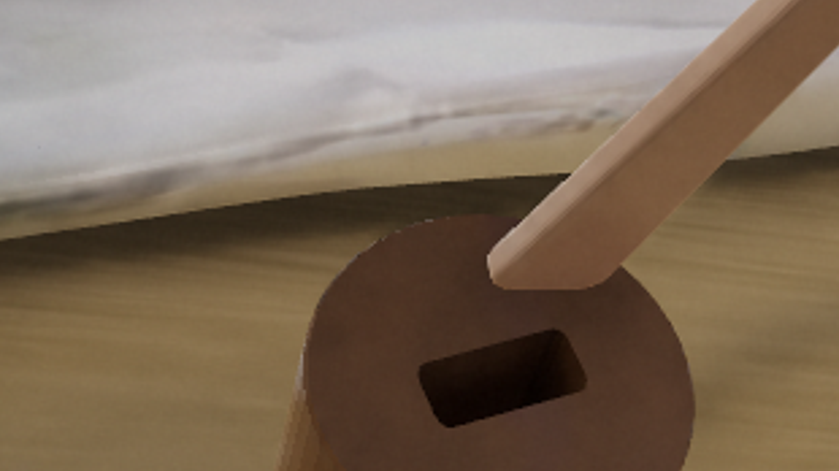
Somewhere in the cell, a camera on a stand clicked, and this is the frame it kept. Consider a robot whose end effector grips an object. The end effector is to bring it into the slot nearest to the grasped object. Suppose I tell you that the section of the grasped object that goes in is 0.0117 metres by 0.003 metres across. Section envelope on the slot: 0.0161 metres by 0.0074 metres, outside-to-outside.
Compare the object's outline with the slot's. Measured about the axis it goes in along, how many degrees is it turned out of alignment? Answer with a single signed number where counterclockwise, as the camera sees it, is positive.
-11 degrees
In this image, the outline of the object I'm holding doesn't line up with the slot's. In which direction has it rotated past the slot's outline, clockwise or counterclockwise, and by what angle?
Clockwise, 11°.
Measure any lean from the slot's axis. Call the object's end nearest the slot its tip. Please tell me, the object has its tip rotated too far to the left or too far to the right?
Too far to the left.
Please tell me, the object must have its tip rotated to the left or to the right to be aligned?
To the right.
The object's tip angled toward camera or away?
away
